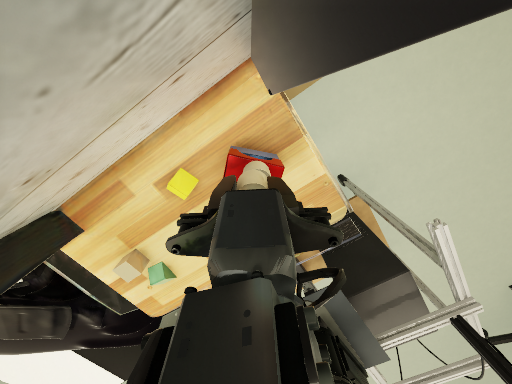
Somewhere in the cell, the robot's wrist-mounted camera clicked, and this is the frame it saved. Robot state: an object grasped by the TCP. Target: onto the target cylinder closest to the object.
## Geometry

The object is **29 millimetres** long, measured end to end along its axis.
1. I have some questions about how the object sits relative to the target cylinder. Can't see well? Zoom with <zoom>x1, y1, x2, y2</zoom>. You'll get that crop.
<zoom>190, 130, 290, 230</zoom>
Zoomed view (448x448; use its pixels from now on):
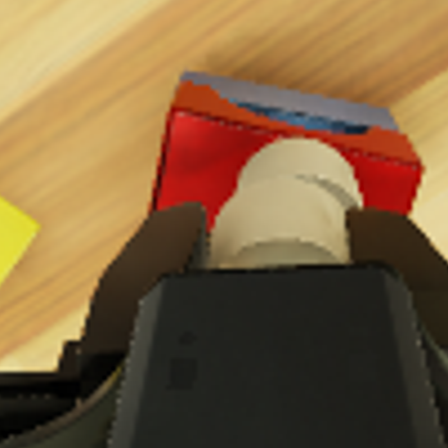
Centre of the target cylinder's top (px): [301, 241]
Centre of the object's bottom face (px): [283, 245]
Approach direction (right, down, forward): [-0.03, -0.40, 0.92]
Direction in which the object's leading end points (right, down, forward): [-0.02, -0.43, 0.90]

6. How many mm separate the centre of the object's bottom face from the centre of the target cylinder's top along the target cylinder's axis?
Hard to tell from this far: roughly 0 to 19 mm. A closer look would help.
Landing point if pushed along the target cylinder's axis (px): [282, 233]
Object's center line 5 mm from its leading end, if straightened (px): [283, 255]

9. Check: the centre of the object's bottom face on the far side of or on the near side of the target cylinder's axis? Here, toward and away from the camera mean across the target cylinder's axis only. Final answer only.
Near side

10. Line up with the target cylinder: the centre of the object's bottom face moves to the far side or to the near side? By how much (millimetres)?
Far side, 2.1 mm
